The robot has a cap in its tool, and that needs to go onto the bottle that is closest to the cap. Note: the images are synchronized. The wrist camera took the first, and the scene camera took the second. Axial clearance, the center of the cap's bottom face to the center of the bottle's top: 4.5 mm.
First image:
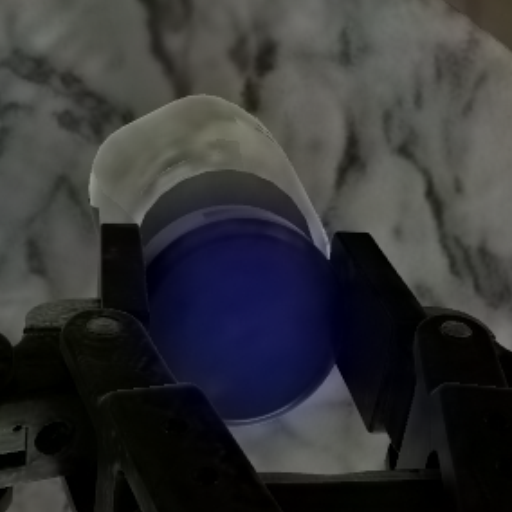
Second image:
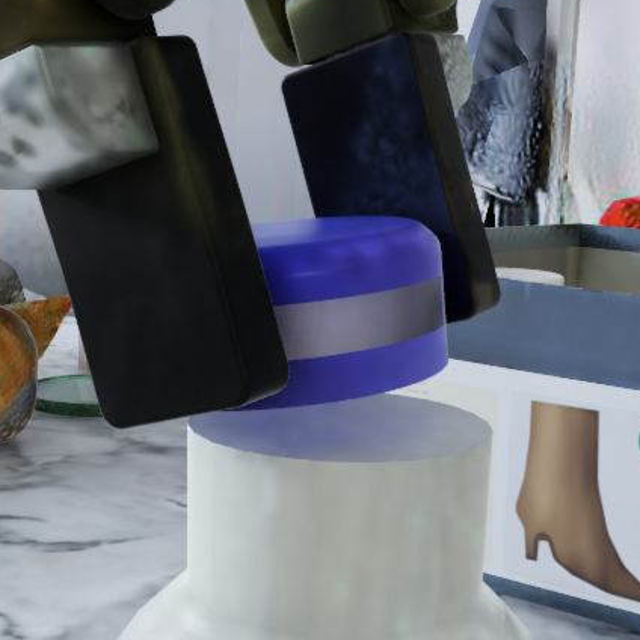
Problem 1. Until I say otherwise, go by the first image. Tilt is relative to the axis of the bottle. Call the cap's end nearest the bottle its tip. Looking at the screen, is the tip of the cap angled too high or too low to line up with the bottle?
Too high
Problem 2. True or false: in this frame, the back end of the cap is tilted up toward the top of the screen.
False
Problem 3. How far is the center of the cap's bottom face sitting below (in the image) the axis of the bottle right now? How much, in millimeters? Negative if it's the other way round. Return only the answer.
7.8
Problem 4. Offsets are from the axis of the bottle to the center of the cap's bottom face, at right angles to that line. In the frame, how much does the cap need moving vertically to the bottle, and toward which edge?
7.8 mm, toward the top edge
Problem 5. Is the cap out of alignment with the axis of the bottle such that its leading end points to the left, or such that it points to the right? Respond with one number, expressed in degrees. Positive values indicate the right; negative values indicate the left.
-5
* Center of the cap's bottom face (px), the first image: (226, 302)
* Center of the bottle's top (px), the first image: (224, 260)
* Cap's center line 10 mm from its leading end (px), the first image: (235, 318)
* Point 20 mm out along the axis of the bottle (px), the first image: (232, 274)
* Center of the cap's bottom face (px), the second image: (288, 375)
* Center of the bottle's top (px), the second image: (341, 421)
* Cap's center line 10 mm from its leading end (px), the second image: (280, 294)
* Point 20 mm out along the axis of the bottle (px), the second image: (349, 254)
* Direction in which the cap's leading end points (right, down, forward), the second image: [0.09, 0.98, 0.16]
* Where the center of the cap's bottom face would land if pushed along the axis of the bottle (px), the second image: (287, 411)
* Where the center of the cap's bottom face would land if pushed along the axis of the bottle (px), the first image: (225, 299)
